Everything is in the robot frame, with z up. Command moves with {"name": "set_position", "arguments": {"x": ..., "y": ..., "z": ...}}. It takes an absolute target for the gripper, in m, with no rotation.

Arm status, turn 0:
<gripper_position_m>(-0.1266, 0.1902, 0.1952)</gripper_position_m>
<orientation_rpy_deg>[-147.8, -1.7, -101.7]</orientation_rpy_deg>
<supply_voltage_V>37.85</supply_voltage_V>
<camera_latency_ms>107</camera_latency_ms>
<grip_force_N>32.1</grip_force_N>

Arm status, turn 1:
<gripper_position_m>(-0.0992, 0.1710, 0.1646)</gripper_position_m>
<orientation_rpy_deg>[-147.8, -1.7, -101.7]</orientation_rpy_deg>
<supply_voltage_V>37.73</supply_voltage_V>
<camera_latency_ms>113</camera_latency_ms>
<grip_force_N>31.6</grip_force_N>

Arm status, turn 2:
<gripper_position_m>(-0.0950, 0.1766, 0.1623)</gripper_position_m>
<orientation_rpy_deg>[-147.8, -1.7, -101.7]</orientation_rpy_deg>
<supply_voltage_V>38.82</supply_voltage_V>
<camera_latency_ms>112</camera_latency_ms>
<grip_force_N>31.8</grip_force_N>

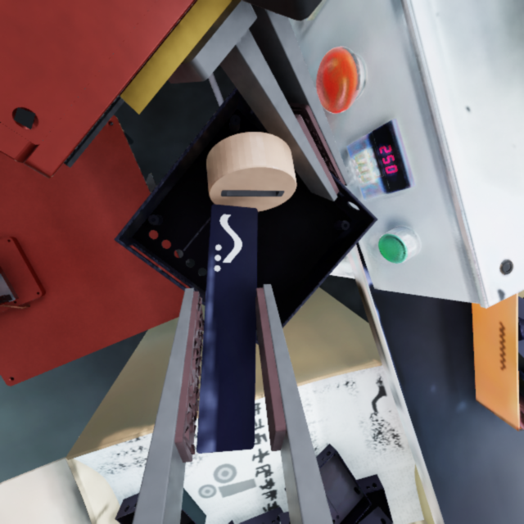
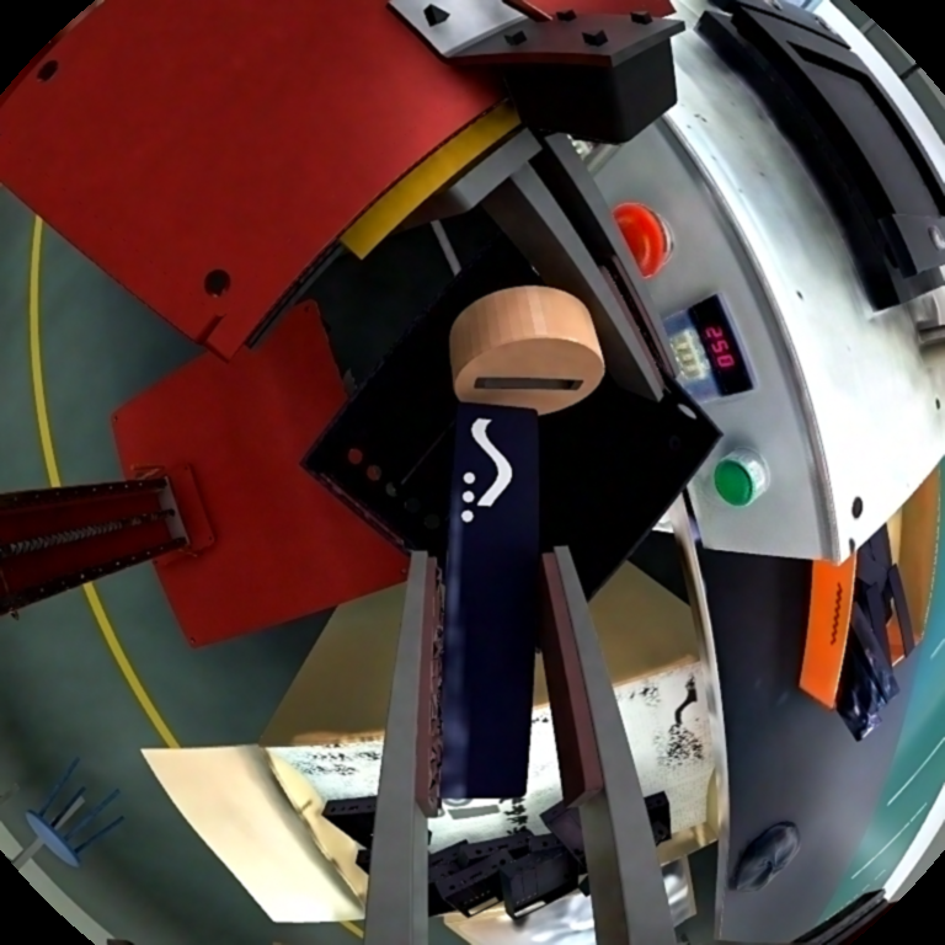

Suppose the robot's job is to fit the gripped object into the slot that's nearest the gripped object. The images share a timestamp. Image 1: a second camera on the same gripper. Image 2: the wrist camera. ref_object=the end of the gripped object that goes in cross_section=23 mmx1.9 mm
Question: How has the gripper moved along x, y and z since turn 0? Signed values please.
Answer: (0.0316, -0.0136, -0.0329)
